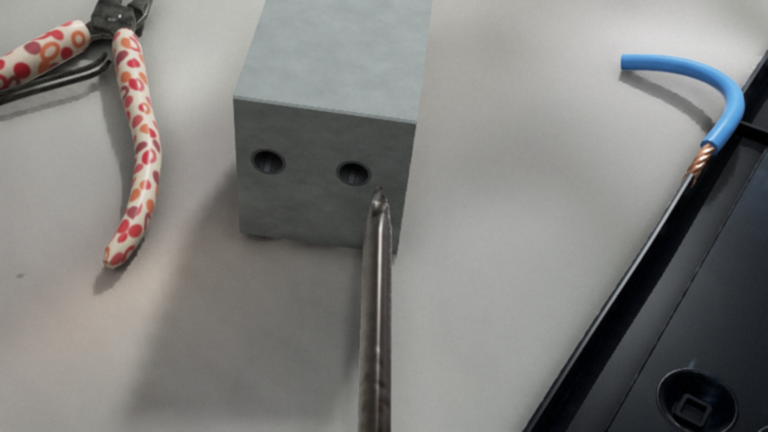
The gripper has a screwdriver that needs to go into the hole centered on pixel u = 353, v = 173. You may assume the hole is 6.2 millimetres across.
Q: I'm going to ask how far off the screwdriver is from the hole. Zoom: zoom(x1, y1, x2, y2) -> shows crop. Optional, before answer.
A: zoom(280, 60, 520, 300)
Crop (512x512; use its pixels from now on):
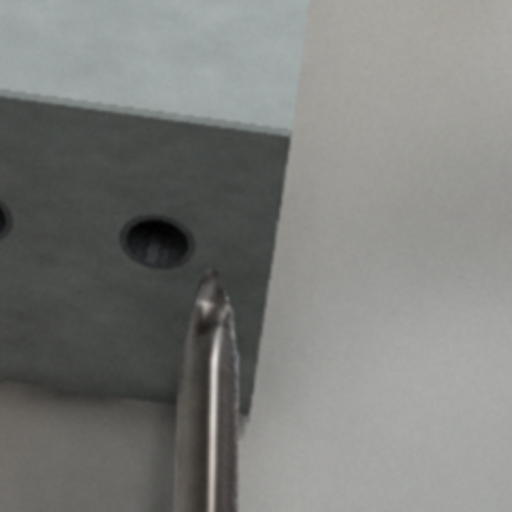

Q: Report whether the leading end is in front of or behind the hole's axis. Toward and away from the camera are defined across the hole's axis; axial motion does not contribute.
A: In front

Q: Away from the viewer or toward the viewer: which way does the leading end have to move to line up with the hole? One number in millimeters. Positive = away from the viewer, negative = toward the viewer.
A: +8.5

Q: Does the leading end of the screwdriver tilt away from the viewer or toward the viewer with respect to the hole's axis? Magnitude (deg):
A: 5 degrees away

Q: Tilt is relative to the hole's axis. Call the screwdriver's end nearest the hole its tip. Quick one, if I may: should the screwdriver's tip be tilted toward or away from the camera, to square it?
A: Toward

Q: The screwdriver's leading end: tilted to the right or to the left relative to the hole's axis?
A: Left

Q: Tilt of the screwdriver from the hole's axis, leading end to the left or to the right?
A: Left

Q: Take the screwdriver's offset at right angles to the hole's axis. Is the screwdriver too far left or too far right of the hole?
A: right

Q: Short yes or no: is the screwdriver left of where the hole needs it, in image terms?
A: No
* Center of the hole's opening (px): [157, 242]
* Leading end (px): [210, 274]
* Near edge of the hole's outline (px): [160, 220]
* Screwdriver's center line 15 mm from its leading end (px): [208, 390]
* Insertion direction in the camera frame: [0.11, -0.73, 0.67]
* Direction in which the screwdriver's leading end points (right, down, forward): [0.01, -0.69, 0.73]
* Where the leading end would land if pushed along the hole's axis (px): [224, 190]
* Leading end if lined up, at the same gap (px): [141, 325]
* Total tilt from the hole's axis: 7 degrees
